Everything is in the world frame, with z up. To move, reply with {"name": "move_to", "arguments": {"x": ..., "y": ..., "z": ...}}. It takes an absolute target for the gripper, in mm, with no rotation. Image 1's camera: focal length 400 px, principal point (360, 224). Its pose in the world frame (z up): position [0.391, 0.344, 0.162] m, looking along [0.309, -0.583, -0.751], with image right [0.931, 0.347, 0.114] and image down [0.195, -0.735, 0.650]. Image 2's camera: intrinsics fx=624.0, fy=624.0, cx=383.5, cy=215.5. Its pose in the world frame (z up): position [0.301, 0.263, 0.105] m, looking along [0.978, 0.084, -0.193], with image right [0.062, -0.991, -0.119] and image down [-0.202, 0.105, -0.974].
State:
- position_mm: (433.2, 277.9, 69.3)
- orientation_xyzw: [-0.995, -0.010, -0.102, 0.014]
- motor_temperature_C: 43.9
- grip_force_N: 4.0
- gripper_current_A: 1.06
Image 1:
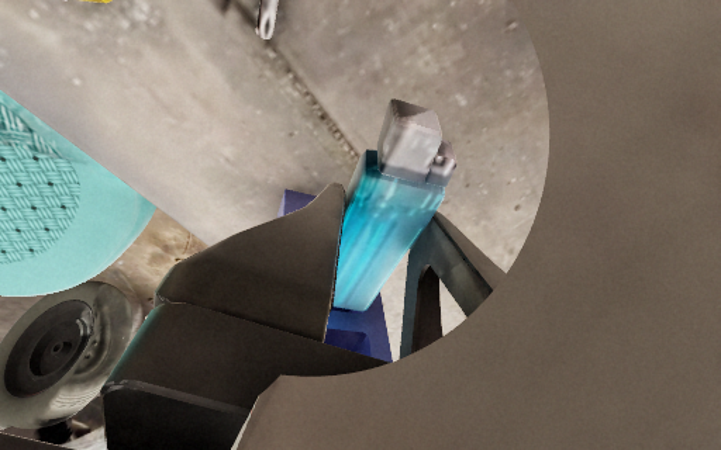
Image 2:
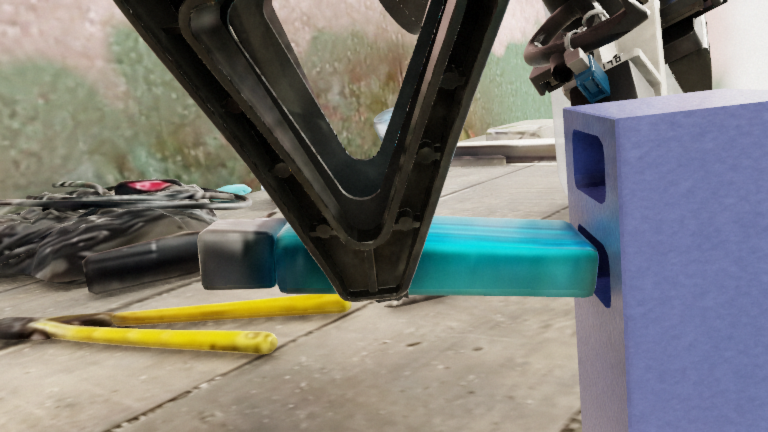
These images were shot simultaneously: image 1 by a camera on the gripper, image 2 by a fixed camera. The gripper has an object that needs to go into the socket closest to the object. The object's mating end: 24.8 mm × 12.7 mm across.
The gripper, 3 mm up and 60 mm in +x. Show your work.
Now at (433.2, 277.9, 69.3)
Move by (60.0, 0.0, 3.0)
x: 433.2 + 60.0 = 493.2
y: 277.9 + 0.0 = 277.9
z: 69.3 + 3.0 = 72.3
=> {"name": "move_to", "arguments": {"x": 493.2, "y": 277.9, "z": 72.3}}

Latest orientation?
[-0.995, -0.010, -0.102, 0.014]

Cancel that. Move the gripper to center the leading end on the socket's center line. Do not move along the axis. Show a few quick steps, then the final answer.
Now at (433.2, 277.9, 69.3)
Move by (-1.3, 0.0, -1.1)
x: 433.2 - 1.3 = 431.9
y: 277.9 + 0.0 = 277.9
z: 69.3 - 1.1 = 68.2
=> {"name": "move_to", "arguments": {"x": 431.9, "y": 277.9, "z": 68.2}}
